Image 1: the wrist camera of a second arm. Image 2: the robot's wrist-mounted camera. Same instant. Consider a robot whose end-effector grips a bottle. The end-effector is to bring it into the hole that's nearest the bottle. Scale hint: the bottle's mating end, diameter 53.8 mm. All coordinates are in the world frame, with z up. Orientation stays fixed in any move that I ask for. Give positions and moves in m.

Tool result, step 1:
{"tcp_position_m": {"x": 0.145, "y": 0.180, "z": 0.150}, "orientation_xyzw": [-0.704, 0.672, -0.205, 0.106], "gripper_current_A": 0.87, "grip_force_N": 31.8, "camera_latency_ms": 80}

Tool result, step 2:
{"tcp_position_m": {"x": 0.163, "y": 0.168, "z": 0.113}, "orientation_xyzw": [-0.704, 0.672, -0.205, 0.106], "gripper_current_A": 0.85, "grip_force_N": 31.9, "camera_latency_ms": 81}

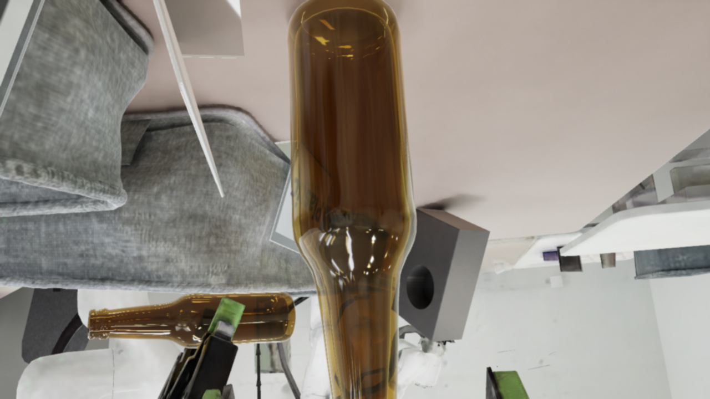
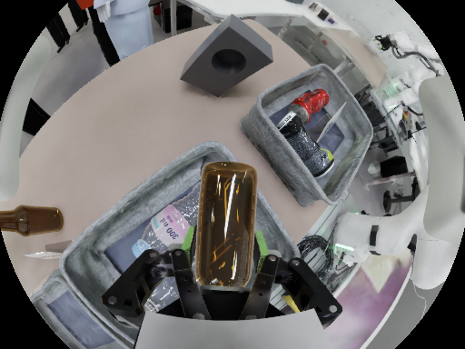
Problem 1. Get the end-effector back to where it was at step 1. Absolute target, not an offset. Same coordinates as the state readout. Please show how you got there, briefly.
Now at {"x": 0.163, "y": 0.168, "z": 0.113}
Move by {"x": -0.018, "y": 0.012, "z": 0.037}
x: 0.163 - 0.018 = 0.145
y: 0.168 + 0.012 = 0.180
z: 0.113 + 0.037 = 0.150
Final answer: {"x": 0.145, "y": 0.180, "z": 0.150}
